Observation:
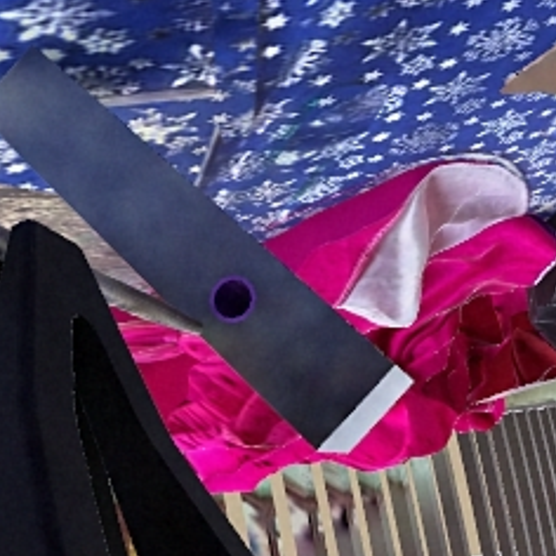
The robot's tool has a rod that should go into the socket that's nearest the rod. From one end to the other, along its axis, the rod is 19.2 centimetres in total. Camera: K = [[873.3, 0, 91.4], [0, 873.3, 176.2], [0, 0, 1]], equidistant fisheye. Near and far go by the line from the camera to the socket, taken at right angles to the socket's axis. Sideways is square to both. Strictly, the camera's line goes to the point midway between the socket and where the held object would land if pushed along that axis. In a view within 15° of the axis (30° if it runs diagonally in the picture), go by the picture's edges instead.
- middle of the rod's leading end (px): [199, 329]
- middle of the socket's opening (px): [232, 299]
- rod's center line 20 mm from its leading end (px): [153, 309]
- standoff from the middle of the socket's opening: 0.2 mm
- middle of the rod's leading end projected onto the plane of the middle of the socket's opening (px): [199, 329]
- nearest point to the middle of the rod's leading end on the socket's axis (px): [232, 298]
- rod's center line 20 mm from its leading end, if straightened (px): [164, 312]
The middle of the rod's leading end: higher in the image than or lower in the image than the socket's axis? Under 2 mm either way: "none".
lower
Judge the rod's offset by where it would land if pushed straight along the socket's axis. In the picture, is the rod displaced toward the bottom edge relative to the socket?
Yes
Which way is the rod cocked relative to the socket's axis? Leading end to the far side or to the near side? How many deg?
6° to the near side
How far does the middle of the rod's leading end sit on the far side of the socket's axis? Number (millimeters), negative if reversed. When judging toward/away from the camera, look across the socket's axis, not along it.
3.2
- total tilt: 7°
